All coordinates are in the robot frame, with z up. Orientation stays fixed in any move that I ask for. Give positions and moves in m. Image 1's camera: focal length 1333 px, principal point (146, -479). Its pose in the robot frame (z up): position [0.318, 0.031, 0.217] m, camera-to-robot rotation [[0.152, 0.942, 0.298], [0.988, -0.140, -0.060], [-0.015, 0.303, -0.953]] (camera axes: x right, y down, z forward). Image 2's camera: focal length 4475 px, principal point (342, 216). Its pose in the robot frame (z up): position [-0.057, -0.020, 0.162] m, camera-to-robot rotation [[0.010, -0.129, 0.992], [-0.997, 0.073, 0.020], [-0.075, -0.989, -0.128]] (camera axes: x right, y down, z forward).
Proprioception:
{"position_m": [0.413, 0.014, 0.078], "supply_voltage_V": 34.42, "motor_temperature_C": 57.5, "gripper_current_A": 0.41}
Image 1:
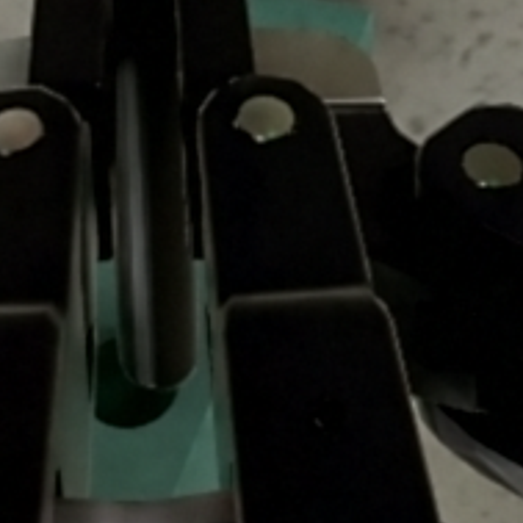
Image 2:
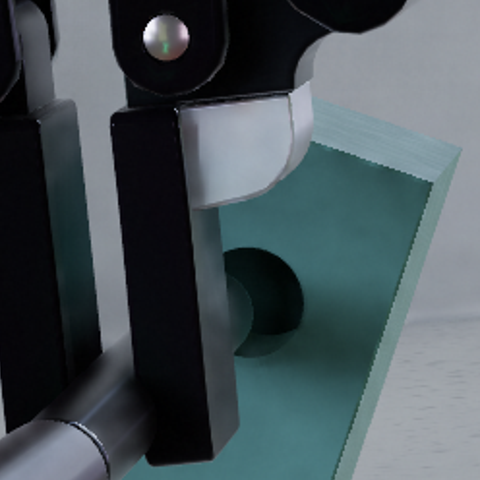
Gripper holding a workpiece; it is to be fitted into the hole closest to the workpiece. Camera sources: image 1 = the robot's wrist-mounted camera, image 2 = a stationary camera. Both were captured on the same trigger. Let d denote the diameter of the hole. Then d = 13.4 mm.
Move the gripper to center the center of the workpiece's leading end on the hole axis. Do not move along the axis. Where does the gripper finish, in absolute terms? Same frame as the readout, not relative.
[0.413, 0.010, 0.078]
